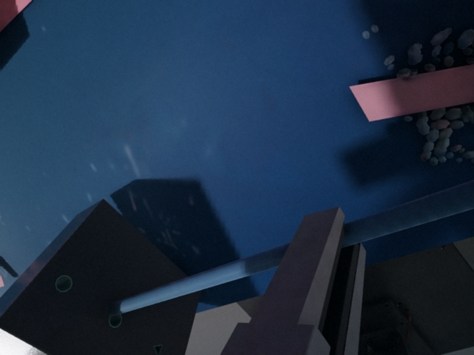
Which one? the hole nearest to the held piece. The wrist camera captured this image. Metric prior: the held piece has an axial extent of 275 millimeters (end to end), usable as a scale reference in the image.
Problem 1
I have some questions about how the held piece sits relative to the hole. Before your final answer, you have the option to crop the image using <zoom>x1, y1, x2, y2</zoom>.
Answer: <zoom>50, 255, 150, 355</zoom>
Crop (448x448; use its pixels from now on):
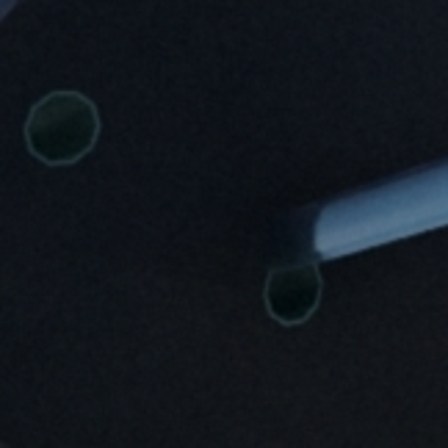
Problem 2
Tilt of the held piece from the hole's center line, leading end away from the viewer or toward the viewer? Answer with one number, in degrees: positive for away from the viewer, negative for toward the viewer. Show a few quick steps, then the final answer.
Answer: Leading end at (282, 242)
20 mm back along its center line: (376, 213)
If it were straight, that would be at (387, 207)
The difference has a component of 11.4 px toward the viewer
At about 6.99 px/mm, that's 11.4 / 6.99 = 1.6 mm
Its tail end leans asin(1.6 / 20) = 5° that way, so its leading end points away from the viewer
=> 5
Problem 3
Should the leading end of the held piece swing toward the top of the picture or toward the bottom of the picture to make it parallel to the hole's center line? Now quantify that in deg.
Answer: Down, 1°
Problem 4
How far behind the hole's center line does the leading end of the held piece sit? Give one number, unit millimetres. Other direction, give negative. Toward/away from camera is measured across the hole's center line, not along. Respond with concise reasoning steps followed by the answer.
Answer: Leading end at (282, 242), hole at (293, 288)
Gap along the axis ≈ 2.7 mm
Pushed straight in, it lands at (269, 247)
Its miss has a component of 18.5 px toward the viewer
Scale that way ≈ 7.17 px/mm
Offset = 18.5 / 7.17 = 2.6 mm
=> -2.6
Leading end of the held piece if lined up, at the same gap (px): (307, 284)
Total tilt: 5°
